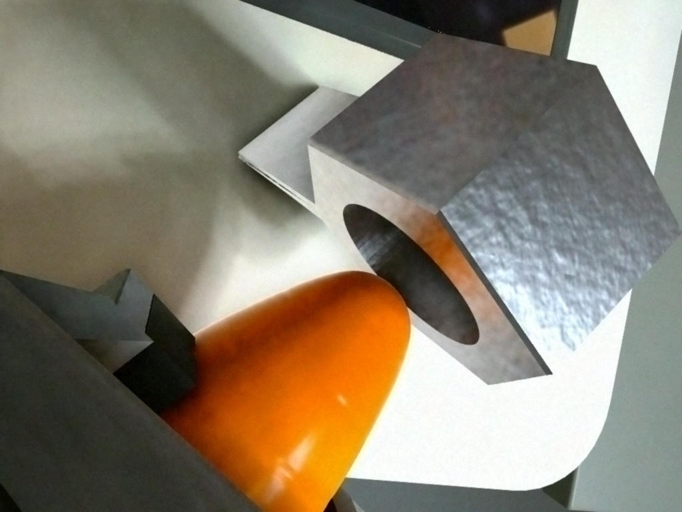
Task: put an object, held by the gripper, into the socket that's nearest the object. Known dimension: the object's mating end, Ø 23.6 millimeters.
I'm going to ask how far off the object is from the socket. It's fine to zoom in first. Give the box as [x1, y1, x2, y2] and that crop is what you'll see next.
[150, 50, 560, 460]
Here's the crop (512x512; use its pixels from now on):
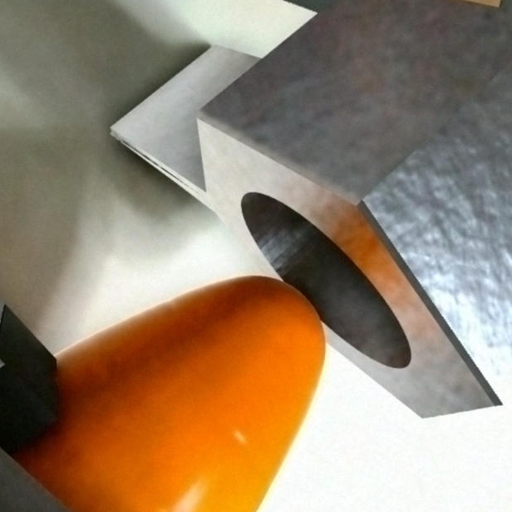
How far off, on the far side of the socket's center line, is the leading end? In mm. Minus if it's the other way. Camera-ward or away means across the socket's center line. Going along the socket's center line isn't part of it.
7.9
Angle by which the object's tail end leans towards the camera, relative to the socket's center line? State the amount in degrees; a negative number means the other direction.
-1.2
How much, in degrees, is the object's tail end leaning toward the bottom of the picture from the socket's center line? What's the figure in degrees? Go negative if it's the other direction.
-0.4
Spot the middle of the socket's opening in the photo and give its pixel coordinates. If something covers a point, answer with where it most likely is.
(319, 282)
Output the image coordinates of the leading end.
(304, 299)
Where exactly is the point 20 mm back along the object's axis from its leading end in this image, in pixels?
(196, 400)
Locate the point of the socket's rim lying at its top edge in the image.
(241, 200)
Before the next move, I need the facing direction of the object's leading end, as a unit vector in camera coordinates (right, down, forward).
[0.74, -0.65, 0.18]
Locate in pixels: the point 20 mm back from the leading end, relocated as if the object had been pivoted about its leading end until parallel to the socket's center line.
(197, 401)
